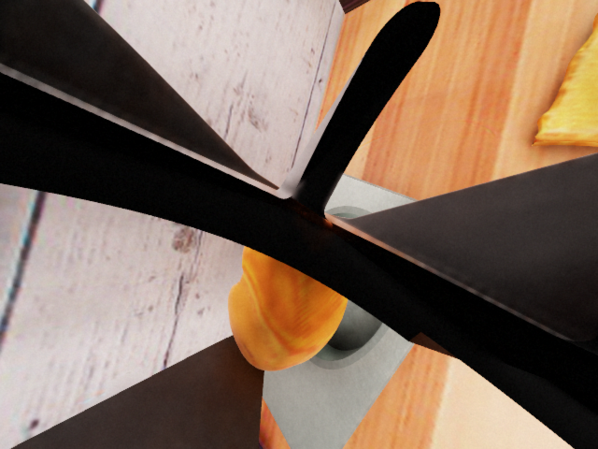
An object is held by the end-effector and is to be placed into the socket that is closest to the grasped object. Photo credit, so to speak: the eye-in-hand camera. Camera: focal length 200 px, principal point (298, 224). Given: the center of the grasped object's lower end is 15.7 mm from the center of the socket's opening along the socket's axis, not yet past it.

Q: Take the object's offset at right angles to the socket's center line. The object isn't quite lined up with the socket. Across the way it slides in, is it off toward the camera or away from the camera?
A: away
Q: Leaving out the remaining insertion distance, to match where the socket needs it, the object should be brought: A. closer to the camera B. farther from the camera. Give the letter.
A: A
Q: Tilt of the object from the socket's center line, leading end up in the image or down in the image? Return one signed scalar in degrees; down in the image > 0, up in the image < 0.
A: -1.6
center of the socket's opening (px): (332, 283)
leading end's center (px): (296, 286)
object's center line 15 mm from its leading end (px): (271, 289)
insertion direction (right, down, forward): [0.62, 0.18, 0.77]
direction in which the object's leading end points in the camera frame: [0.61, 0.16, 0.77]
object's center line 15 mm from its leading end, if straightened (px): (271, 288)
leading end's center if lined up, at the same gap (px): (313, 284)
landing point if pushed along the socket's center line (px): (315, 284)
